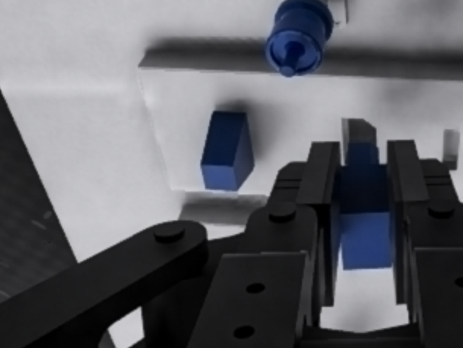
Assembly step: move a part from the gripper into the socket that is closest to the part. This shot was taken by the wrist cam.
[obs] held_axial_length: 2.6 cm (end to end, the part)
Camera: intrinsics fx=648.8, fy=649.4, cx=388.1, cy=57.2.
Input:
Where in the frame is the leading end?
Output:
[364, 164]
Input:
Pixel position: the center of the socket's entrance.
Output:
[359, 143]
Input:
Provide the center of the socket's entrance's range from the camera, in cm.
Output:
19.3 cm
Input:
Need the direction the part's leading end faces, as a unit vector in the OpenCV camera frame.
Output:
[-0.04, -0.59, 0.81]
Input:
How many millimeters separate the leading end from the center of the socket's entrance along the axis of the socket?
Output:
14.0 mm
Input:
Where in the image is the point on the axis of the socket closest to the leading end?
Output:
[353, 178]
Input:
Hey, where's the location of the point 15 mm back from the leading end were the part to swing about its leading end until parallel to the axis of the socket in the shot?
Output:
[358, 206]
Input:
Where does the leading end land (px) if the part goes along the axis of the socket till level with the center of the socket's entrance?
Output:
[369, 130]
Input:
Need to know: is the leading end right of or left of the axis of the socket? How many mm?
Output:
2.5 mm right
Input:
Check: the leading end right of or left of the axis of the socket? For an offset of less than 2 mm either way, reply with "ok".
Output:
Right
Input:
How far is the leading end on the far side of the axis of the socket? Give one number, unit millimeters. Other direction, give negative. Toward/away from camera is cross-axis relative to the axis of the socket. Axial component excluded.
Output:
-5.8
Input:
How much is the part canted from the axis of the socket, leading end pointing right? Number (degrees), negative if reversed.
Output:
-7
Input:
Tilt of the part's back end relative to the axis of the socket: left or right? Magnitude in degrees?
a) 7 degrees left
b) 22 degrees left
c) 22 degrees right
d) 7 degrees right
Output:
d
